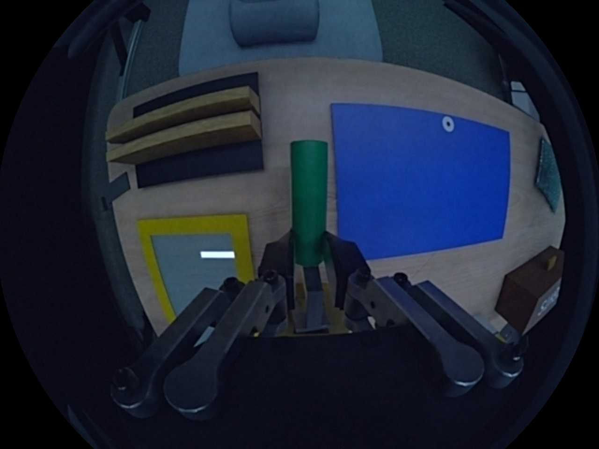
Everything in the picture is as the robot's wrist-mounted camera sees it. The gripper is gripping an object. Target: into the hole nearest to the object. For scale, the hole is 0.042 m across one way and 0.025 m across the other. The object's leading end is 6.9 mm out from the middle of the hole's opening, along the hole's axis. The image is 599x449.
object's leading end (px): (307, 311)
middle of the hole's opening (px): (309, 314)
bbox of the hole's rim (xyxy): [293, 298, 329, 334]
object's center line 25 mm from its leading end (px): (307, 283)
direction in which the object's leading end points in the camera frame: [0.00, 0.95, 0.31]
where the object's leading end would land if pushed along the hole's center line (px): (307, 317)
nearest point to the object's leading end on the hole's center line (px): (310, 308)
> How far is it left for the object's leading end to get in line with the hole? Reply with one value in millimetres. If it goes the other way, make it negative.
-2
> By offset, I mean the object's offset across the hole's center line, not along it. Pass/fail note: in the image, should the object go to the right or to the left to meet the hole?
To the right
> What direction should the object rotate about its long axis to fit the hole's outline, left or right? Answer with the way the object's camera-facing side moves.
left
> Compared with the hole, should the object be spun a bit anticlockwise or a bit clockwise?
clockwise
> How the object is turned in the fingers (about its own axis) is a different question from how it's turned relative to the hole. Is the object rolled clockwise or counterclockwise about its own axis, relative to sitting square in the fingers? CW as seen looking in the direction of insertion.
counterclockwise
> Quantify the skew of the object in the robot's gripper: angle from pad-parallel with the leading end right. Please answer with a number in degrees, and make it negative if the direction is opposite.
0
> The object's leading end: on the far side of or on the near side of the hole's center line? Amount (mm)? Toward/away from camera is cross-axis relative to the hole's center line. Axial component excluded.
near side, 3 mm
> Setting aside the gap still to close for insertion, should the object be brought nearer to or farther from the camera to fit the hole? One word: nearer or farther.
farther
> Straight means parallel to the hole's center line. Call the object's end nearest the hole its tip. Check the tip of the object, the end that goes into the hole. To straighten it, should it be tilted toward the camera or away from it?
Toward the camera
